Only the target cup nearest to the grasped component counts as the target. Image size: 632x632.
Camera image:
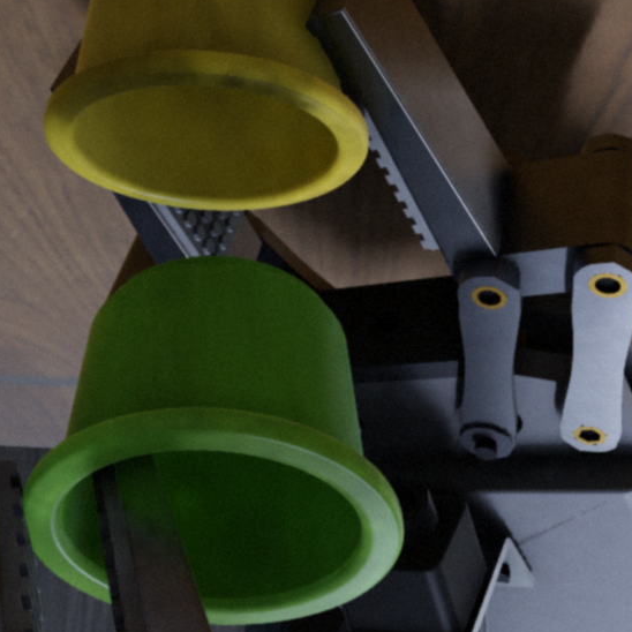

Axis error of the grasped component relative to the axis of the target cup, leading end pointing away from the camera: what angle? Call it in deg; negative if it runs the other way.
24

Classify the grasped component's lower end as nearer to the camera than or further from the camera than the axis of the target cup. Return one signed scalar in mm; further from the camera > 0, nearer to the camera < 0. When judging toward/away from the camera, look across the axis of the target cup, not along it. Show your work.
Leading end at (217, 333), target cup at (203, 150)
Gap along the axis ≈ 31.5 mm
Pushed straight in, it lands at (226, 151)
Its miss has a component of 0.1 px nearer to the camera
Scale that way ≈ 2.49 px/mm
Offset = 0.1 / 2.49 = 0.0 mm
Final answer: 0.0

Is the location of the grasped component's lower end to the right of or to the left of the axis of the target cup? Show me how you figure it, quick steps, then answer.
Leading end at (217, 333), target cup at (203, 150)
Gap along the axis ≈ 31.5 mm
Pushed straight in, it lands at (226, 151)
Its miss has a component of 23.1 px to the right
Scale that way ≈ 5.91 px/mm
Offset = 23.1 / 5.91 = 3.9 mm
Final answer: Right
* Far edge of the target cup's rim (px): (201, 200)
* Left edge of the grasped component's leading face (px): (102, 326)
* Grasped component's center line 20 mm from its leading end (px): (213, 445)
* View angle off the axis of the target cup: 65°
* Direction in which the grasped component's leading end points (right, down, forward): [0.07, -0.65, 0.75]
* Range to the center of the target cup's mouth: 17.8 cm
